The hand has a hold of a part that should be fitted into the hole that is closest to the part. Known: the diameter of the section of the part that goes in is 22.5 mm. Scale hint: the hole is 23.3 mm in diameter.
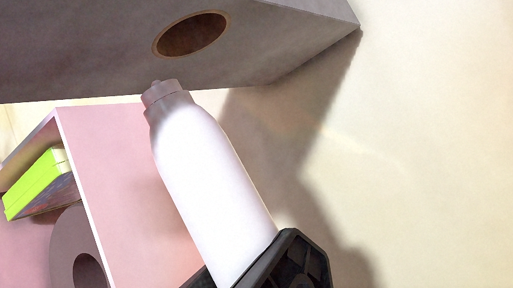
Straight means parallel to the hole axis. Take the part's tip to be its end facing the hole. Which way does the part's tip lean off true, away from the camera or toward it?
Toward
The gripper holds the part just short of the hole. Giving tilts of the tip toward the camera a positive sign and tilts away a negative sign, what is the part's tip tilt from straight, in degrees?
+5°
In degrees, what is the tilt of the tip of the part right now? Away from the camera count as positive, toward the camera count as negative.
-5°
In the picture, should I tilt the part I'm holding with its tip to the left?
No
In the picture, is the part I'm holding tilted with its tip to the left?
Yes
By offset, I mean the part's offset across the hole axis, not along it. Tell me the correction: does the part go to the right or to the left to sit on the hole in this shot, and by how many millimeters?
To the right, 16.0 millimeters
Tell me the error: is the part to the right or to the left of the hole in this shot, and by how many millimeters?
To the left, 16.0 millimeters
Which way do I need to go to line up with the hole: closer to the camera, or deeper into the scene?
Closer to the camera.
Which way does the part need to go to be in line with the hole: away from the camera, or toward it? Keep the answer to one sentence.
It needs to go toward the camera.
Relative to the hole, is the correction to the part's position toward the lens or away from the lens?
Toward the lens
